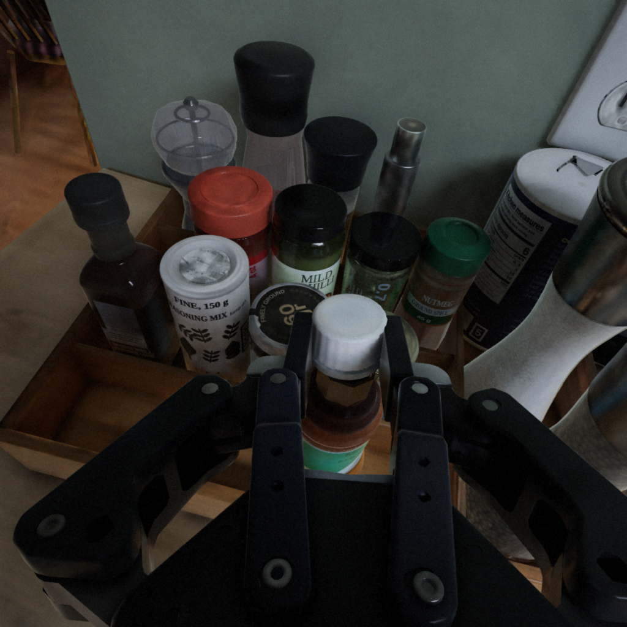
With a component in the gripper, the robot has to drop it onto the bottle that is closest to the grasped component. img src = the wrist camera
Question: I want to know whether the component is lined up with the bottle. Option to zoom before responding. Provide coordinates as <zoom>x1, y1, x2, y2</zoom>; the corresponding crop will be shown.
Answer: <zoom>300, 300, 440, 440</zoom>
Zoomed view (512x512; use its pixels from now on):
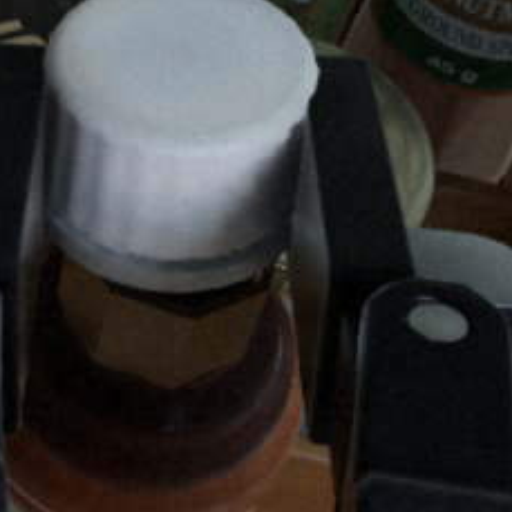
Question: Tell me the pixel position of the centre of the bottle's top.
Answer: [180, 220]
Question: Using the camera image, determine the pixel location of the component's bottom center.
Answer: [169, 188]
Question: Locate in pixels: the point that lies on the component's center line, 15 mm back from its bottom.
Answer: [177, 85]
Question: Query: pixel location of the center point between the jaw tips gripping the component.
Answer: [171, 126]
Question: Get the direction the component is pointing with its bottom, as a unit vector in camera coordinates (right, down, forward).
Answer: [-0.01, 0.76, 0.65]
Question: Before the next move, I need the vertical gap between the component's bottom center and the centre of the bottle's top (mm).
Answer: 5.8 mm
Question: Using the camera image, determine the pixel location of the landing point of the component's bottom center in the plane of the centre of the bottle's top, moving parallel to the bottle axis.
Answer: [161, 216]
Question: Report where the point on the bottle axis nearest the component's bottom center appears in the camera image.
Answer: [188, 191]
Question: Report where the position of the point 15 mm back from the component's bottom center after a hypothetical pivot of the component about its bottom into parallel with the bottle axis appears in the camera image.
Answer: [190, 107]
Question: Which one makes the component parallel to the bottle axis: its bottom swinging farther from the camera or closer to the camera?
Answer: farther
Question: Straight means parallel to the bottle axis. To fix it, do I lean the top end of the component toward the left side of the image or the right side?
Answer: Right side
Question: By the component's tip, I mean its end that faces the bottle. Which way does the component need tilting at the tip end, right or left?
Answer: Left
